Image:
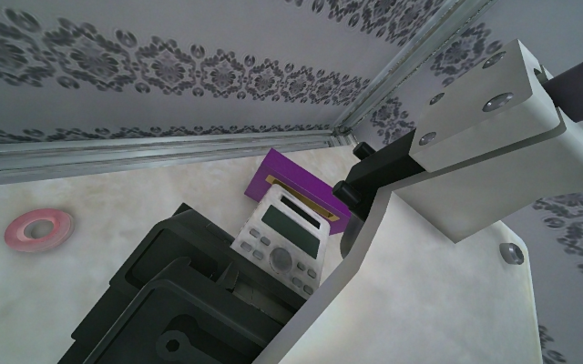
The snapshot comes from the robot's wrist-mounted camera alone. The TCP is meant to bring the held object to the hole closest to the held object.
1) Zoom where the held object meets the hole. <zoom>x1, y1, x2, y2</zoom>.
<zoom>230, 130, 400, 300</zoom>
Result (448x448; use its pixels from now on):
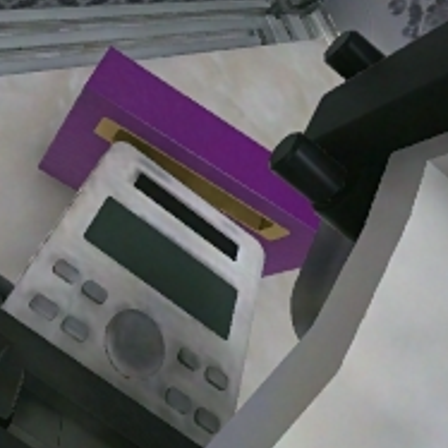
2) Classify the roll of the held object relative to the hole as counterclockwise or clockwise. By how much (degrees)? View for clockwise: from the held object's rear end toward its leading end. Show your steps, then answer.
Across its leading end, its midline runs from (117, 147) to (253, 249)
Matched to the hole, that would run from (117, 147) to (254, 249)
So it's rolled about 0°
So: 0°
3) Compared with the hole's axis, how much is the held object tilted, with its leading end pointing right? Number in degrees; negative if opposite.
0
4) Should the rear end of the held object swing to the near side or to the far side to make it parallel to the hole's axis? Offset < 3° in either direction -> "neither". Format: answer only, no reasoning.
far side
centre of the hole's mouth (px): (193, 182)
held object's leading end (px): (187, 199)
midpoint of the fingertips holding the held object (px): (108, 383)
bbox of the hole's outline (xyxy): [109, 127, 276, 231]
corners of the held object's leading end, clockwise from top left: (124, 138), (262, 242), (244, 255), (111, 155)
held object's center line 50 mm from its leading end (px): (149, 291)
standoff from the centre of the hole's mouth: 8.4 mm
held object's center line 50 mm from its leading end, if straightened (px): (140, 312)
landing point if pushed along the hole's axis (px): (193, 183)
